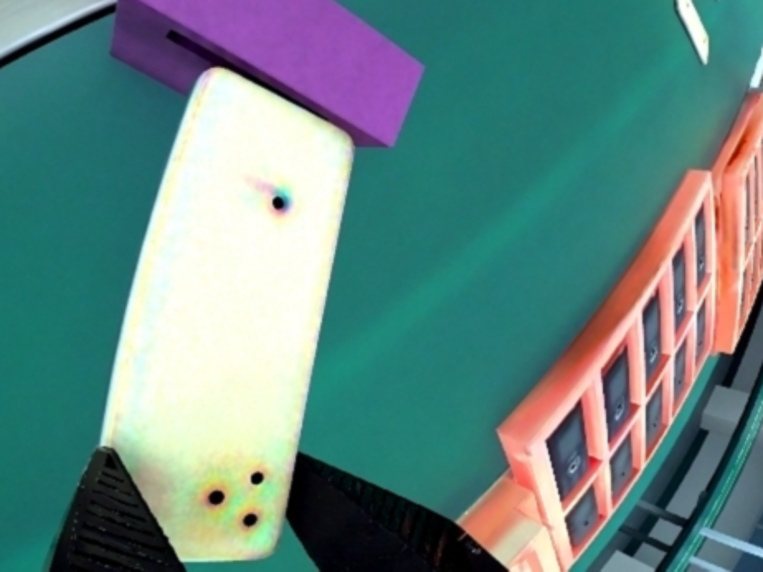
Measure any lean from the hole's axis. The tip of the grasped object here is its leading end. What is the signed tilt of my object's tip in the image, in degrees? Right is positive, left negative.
-8°
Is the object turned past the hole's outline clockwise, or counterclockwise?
clockwise
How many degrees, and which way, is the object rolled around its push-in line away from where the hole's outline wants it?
3° clockwise.
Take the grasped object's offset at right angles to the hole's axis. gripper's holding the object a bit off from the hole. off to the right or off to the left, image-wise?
to the right
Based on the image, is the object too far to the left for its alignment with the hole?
No
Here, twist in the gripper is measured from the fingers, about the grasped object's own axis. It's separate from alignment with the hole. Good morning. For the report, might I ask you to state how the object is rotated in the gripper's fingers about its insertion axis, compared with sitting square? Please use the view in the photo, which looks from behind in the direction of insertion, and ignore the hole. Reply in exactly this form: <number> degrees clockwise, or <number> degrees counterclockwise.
14 degrees counterclockwise
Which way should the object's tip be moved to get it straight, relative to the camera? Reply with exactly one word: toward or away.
toward
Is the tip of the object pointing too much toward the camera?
No
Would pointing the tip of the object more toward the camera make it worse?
No
